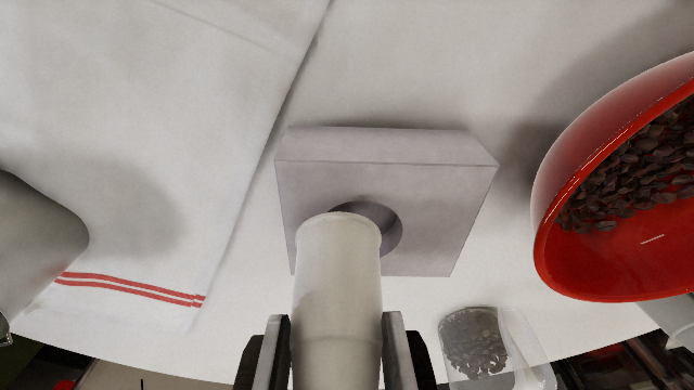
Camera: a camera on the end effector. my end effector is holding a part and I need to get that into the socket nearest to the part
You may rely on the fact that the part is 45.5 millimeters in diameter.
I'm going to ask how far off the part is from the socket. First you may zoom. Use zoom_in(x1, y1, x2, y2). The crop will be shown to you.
zoom_in(160, 20, 530, 390)
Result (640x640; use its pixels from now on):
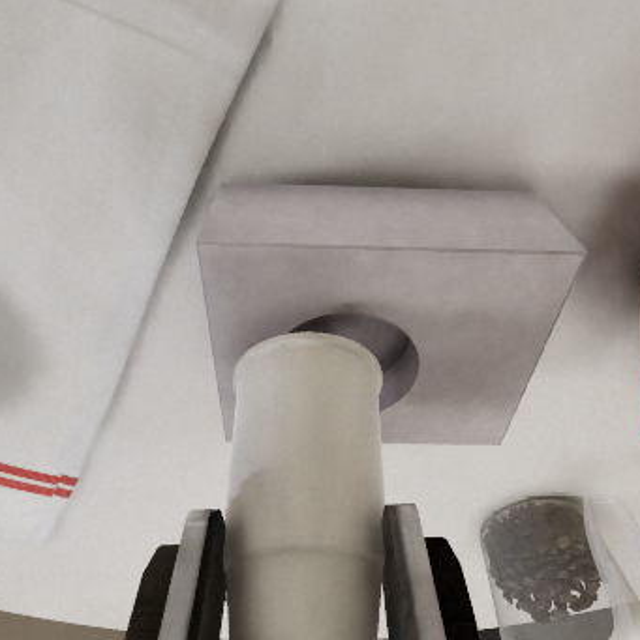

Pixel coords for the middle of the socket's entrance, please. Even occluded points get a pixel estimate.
(344,371)

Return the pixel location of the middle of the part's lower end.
(308,379)

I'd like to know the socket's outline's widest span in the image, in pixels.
149

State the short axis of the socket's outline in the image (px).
106

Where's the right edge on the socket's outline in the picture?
(419,369)

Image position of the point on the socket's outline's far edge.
(344,419)

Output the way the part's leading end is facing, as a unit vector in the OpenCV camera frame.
[-0.03, -0.71, 0.70]

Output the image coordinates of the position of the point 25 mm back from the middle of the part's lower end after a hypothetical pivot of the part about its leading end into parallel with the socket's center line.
(306,449)

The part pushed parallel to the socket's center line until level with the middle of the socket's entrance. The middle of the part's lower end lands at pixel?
(308,359)

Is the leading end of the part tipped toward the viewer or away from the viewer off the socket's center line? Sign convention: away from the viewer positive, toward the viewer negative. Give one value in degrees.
-8

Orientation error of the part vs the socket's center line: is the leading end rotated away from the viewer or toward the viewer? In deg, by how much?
8° toward

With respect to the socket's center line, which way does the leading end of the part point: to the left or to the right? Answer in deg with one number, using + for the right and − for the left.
-1

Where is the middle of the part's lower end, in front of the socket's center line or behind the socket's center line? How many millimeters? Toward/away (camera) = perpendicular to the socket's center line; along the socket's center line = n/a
5.9 mm in front

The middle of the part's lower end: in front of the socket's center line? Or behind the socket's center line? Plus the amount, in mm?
5.9 mm in front
